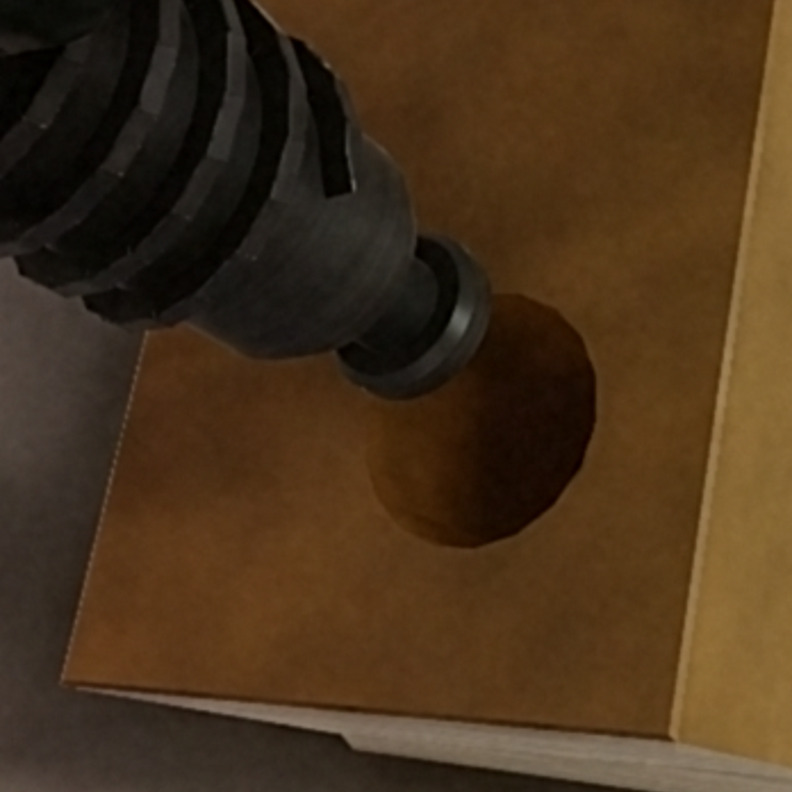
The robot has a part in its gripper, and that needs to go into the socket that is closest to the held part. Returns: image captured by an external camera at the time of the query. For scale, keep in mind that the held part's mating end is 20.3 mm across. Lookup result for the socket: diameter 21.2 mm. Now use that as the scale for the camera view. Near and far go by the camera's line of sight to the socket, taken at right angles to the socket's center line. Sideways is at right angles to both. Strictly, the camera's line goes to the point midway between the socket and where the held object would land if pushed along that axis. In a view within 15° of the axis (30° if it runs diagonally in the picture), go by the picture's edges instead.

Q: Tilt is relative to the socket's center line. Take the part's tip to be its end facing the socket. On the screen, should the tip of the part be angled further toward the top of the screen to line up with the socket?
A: Yes
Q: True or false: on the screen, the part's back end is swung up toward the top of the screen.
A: True
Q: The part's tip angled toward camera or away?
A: toward
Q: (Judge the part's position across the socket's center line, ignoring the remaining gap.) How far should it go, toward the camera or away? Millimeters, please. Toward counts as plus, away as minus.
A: -4.6 mm
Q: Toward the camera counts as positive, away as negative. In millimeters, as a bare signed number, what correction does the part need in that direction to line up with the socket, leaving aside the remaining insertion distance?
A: -4.6
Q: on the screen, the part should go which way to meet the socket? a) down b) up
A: a
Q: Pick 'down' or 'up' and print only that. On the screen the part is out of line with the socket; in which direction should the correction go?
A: down
